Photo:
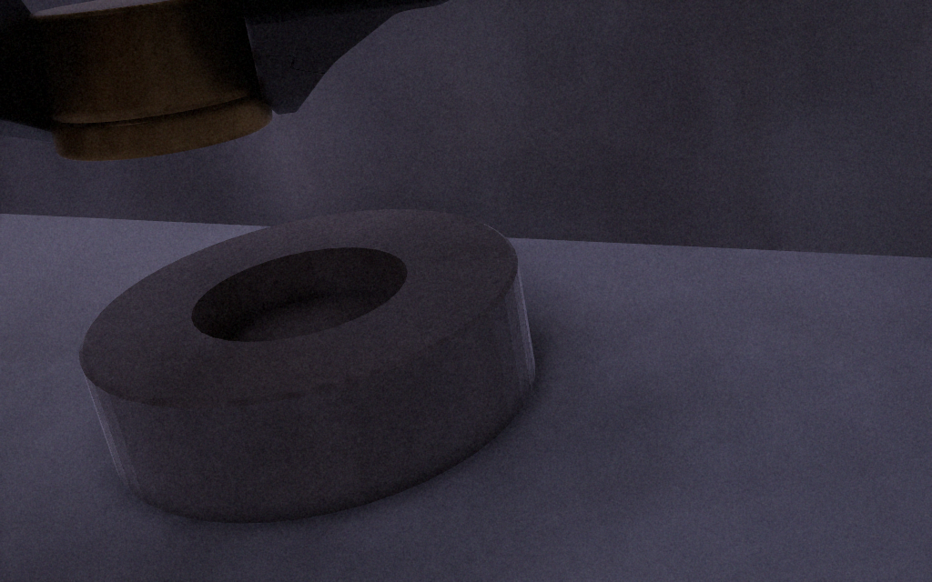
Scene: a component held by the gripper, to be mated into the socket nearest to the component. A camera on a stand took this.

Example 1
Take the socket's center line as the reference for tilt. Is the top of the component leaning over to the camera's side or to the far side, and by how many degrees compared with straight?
To the far side, 4 degrees.
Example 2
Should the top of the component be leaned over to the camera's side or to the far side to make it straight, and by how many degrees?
To the camera's side, 4 degrees.
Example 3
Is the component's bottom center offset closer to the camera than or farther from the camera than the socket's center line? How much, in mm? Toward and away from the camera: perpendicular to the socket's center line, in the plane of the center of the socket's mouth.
Farther, 11.3 mm
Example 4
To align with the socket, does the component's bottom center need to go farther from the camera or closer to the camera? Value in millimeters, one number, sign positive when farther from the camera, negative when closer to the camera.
-11.3
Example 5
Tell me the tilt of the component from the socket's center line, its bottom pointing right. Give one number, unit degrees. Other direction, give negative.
-4
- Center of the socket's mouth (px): [299, 291]
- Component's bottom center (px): [166, 136]
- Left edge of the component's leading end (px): [56, 154]
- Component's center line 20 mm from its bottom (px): [143, 22]
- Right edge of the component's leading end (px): [273, 119]
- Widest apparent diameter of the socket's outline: 220 px
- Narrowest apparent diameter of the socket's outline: 81 px
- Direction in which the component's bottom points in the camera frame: [0.12, 0.94, 0.32]
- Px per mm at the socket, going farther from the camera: 2.1
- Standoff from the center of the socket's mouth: 30.4 mm
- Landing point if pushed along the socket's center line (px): [210, 290]
